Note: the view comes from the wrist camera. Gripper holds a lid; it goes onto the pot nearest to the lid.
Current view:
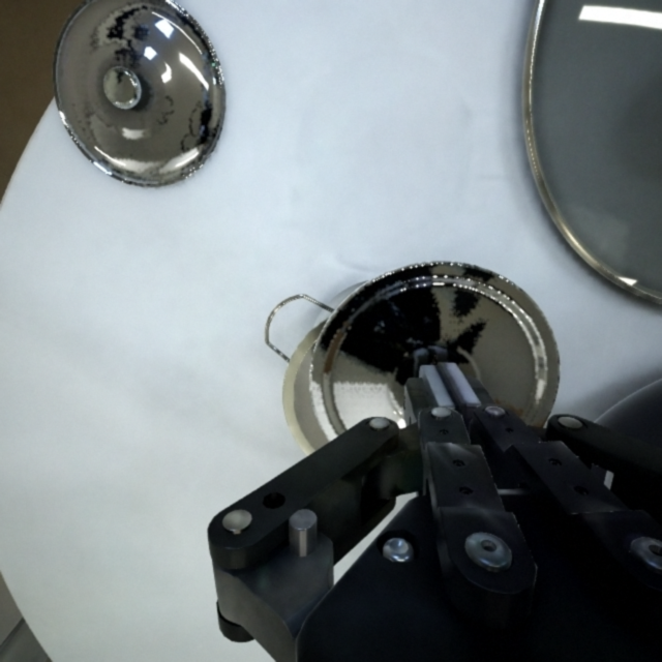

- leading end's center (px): (431,383)
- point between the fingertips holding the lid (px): (435,387)
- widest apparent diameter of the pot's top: 215 px
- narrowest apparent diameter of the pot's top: 190 px
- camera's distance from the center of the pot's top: 20.3 cm
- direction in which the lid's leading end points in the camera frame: [0.04, -0.31, 0.95]
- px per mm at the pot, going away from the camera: 1.9
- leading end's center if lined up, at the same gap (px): (388,421)
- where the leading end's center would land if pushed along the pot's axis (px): (426,367)
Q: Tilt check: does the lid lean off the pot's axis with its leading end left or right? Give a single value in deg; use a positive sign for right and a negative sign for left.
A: -3
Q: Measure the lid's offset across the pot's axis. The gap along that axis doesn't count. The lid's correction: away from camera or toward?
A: Away from the camera.
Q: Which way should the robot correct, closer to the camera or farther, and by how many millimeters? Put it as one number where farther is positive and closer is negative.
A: +15.2 mm
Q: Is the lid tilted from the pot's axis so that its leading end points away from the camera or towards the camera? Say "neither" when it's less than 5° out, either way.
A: neither
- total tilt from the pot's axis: 3°
